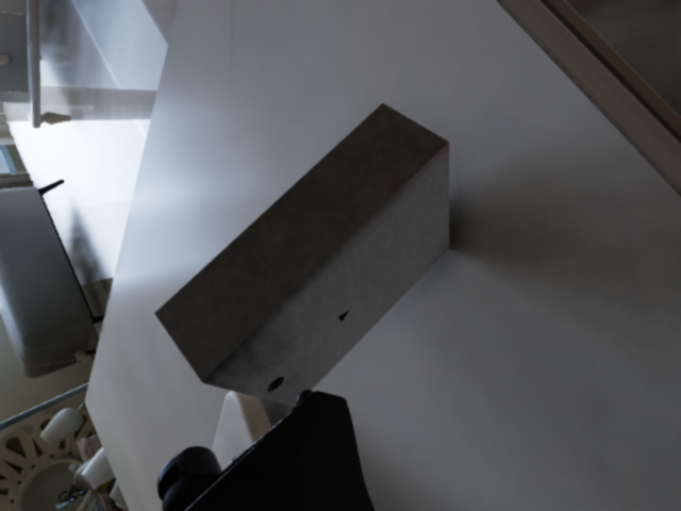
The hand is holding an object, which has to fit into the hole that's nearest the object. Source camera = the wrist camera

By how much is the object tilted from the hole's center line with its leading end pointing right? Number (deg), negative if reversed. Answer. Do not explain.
-1
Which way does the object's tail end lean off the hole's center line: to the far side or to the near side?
Far side
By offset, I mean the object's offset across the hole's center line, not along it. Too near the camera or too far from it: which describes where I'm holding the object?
Too near the camera.
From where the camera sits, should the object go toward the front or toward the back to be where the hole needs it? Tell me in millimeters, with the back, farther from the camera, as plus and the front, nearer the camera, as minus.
+2.4 mm
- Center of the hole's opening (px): (275, 384)
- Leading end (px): (301, 393)
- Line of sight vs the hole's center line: 69°
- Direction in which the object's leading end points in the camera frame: [-0.68, -0.64, 0.34]
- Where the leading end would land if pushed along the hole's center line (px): (284, 373)
